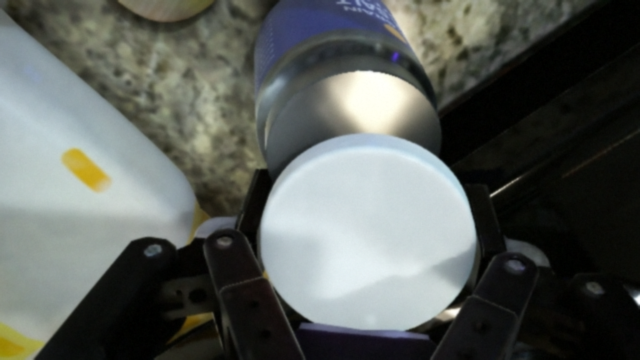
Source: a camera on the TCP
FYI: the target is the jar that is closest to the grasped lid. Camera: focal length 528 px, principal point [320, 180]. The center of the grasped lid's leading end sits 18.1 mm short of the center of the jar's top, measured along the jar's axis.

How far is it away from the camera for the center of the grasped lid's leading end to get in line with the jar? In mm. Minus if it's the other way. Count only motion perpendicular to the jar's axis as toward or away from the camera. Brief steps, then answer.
Leading end at [366, 231], jar at [355, 153]
Gap along the axis ≈ 18.1 mm
Pushed straight on, it lands at [356, 196]
Its miss has a component of 41.2 px away from the camera
Scale that way ≈ 2.38 px/mm
Offset = 41.2 / 2.38 = 17.3 mm
Answer: -17.3
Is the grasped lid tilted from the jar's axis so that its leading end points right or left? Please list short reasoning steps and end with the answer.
Leading end at [366, 231]
10 mm back along its center line: [366, 248]
If it were straight, that would be at [372, 253]
The difference has a component of 4.3 px left
At about 3.33 px/mm, that's 4.3 / 3.33 = 1.3 mm
Its rear end leans asin(1.3 / 10) = 7° that way, so its leading end points right
Answer: Right
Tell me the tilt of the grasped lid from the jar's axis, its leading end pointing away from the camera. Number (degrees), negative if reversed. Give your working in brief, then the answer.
Leading end at [366, 231]
10 mm back along its center line: [366, 248]
If it were straight, that would be at [372, 253]
The difference has a component of 6.0 px toward the camera
At about 2.36 px/mm, that's 6.0 / 2.36 = 2.5 mm
Its rear end leans asin(2.5 / 10) = 14° that way, so its leading end points away from the camera
Answer: 14
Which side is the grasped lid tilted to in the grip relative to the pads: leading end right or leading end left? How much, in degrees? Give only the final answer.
Left, 1°
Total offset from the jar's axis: 17.7 mm
